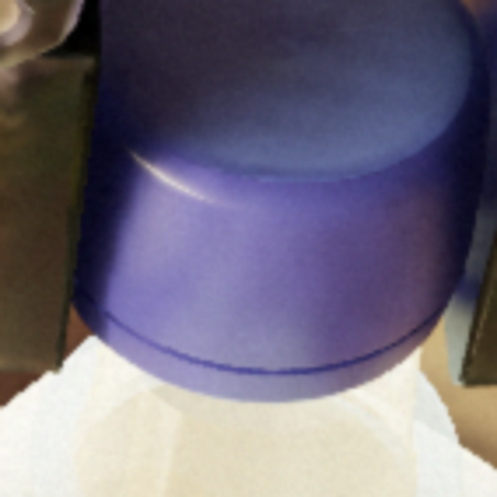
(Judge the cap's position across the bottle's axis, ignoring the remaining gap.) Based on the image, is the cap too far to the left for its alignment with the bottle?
Yes
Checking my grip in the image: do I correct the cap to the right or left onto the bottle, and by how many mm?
Right, 1.3 mm
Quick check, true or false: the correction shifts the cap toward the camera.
True
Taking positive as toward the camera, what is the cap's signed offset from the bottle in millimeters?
-2.7 mm
